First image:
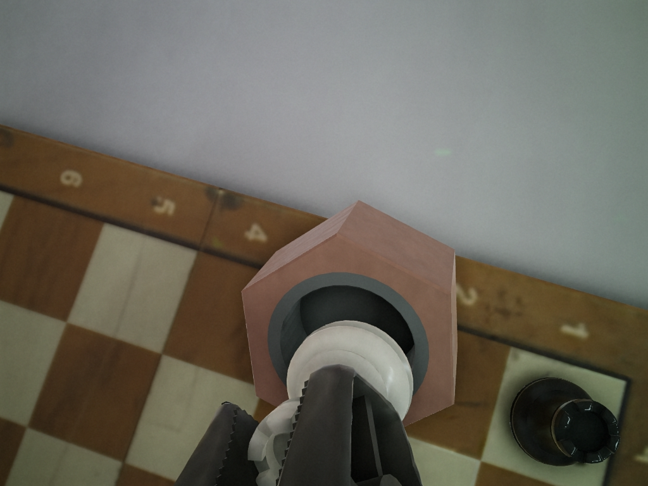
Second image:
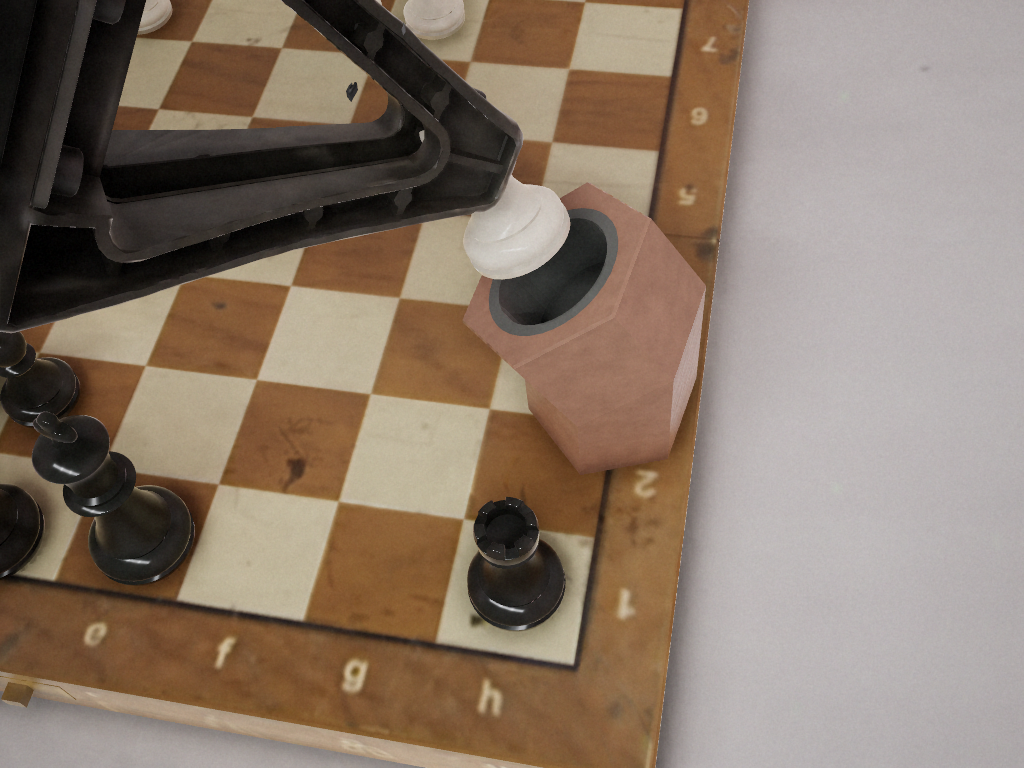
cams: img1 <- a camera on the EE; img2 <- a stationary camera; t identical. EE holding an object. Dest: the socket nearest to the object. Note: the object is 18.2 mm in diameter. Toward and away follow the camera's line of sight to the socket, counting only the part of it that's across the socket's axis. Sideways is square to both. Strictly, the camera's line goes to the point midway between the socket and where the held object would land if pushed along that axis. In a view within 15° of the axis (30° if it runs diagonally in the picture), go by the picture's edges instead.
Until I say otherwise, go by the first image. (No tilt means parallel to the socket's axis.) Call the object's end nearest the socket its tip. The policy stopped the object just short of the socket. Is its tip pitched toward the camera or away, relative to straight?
Its tip is pitched away from the camera.
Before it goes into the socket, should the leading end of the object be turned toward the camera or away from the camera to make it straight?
toward
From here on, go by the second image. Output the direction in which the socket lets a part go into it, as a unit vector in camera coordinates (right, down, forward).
[0.57, 0.51, 0.65]
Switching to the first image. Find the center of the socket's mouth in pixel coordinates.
[346, 348]
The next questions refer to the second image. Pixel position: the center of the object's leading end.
[522, 241]
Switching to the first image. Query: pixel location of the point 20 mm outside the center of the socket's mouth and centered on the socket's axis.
[318, 417]
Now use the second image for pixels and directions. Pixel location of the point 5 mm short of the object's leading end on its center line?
[509, 220]
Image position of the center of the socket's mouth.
[551, 270]
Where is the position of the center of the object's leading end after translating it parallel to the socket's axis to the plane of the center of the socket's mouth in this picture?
[559, 280]
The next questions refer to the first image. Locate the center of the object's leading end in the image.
[353, 378]
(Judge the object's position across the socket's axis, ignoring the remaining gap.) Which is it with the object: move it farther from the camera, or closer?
Move it farther from the camera, 2.5 mm.
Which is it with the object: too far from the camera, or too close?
Too close to the camera, 2.5 mm.
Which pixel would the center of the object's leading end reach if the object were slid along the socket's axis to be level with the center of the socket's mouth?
[365, 342]
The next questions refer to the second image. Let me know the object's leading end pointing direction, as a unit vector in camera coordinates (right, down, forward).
[0.42, 0.62, 0.66]
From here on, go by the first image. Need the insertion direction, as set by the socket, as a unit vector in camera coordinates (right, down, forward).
[0.22, -0.32, 0.92]
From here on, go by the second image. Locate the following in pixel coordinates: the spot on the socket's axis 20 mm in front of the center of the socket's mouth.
[485, 201]
